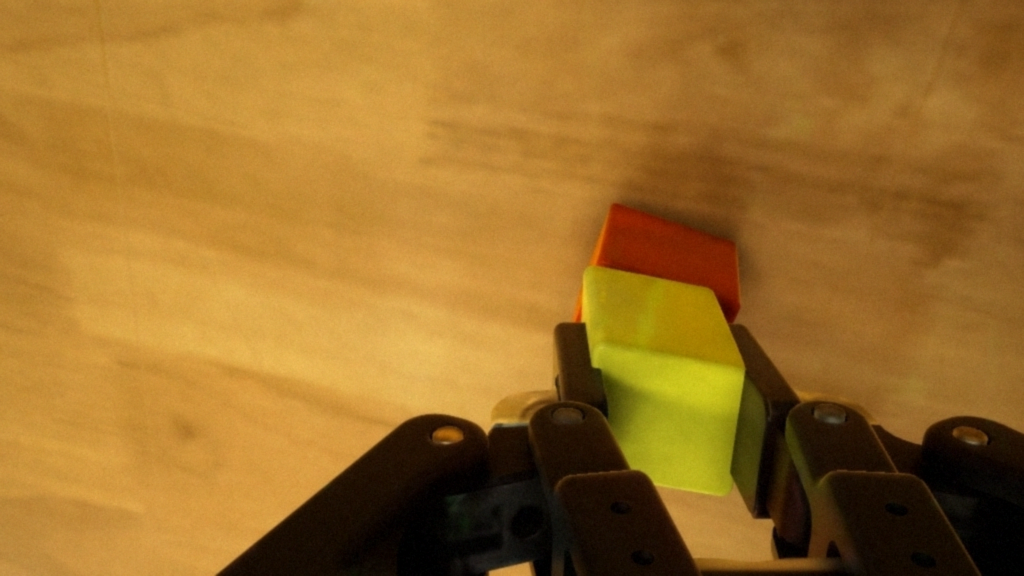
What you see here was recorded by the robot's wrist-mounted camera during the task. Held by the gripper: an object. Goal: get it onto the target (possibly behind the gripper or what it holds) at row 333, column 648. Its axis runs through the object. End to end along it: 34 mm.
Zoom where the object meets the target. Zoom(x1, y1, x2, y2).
zoom(490, 130, 860, 500)
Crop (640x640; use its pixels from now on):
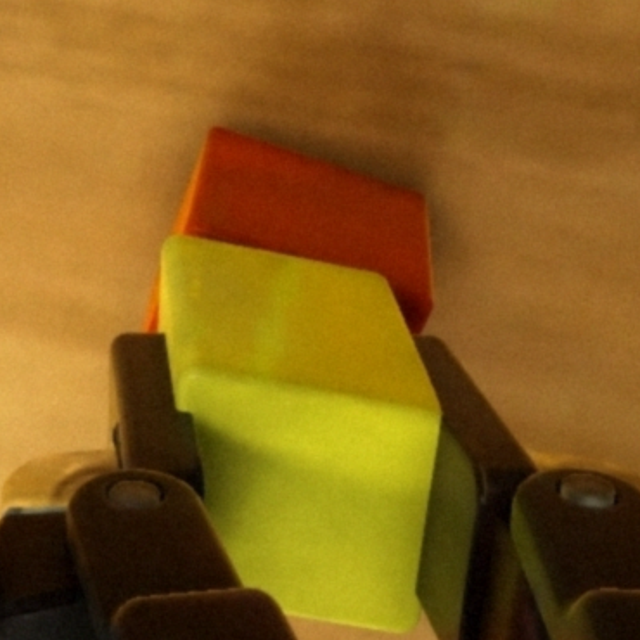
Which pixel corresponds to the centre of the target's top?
[273, 351]
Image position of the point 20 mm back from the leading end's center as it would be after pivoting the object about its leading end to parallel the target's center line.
[256, 442]
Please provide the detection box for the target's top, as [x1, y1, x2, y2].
[122, 218, 438, 475]
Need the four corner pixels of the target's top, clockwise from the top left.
[188, 218], [438, 303], [353, 475], [122, 395]
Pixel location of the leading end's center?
[267, 352]
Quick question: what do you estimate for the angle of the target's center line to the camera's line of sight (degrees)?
31
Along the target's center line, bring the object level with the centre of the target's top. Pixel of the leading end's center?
[269, 332]
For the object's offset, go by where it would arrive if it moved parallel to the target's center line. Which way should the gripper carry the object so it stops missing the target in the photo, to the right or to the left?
It should carry it to the right.
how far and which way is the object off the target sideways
0.8 mm left
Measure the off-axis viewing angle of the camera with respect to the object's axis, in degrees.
30
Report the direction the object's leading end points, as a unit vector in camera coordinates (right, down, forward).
[0.02, -0.44, 0.90]
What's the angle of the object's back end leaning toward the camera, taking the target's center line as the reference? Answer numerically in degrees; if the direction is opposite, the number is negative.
3
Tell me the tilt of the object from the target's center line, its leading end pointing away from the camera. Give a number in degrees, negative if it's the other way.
3
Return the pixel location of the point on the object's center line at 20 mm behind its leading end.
[288, 437]
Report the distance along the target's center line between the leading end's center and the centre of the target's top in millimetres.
5.0 mm
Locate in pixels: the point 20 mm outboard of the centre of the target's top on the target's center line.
[263, 438]
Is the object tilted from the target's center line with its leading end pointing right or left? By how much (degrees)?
10° left
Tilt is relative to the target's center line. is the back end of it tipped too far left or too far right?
right
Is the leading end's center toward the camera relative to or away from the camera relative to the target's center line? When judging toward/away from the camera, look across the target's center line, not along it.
Toward
